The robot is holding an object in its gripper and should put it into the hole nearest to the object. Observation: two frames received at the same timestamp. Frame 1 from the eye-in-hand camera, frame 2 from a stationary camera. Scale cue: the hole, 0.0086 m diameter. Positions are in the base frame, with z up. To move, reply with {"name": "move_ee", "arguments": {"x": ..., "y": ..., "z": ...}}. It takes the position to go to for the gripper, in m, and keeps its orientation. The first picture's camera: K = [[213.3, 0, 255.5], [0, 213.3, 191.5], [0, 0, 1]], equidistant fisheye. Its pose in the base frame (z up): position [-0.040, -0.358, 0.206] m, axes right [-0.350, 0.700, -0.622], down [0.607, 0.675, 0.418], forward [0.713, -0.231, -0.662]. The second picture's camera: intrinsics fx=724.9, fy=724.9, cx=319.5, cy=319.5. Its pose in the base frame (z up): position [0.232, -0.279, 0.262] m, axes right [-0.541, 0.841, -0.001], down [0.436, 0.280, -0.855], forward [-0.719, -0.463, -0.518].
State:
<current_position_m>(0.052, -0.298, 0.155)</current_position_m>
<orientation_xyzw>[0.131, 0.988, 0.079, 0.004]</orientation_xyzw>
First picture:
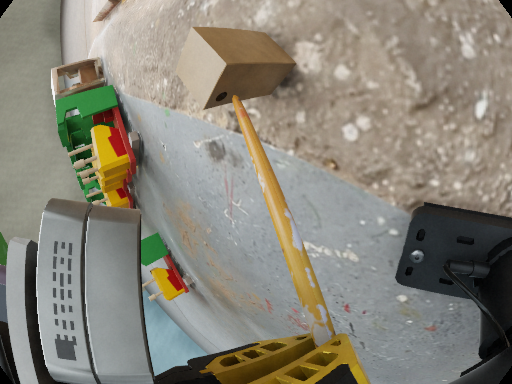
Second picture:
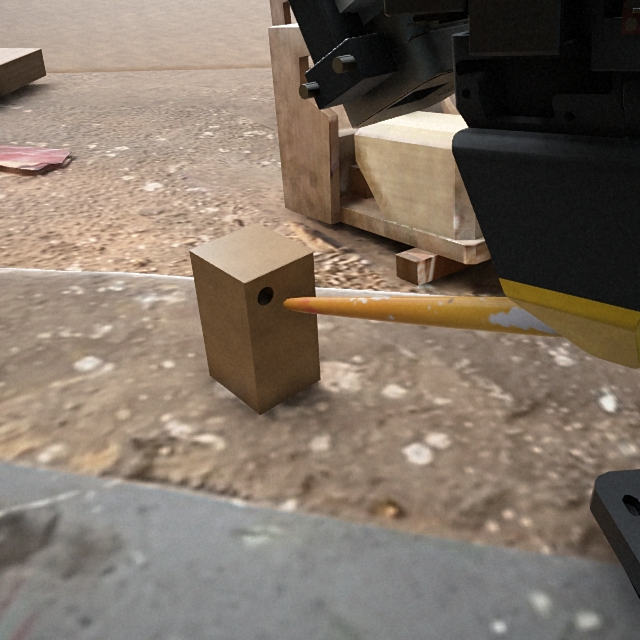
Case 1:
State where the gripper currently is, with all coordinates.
(0.052, -0.298, 0.155)

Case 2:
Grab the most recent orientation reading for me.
[0.131, 0.988, 0.079, 0.004]
